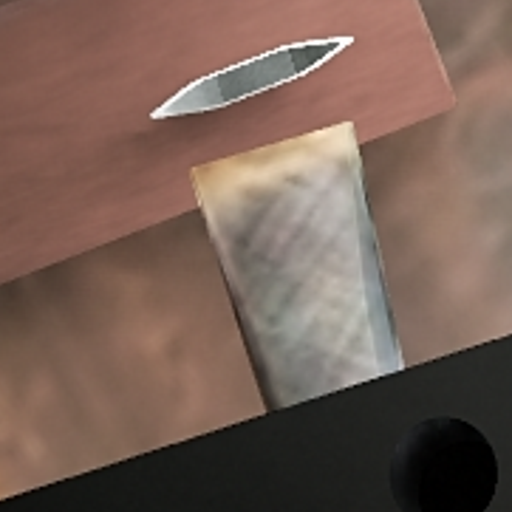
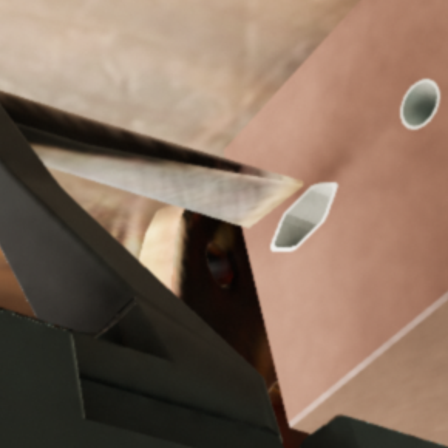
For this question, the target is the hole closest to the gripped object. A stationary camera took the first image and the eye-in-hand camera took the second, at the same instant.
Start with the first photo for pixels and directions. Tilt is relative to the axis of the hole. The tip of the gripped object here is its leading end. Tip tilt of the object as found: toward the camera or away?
As found, the tip is tilted 7° away from the camera.
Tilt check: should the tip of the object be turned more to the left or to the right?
left
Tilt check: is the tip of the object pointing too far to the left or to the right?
right
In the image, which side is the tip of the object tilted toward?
Right
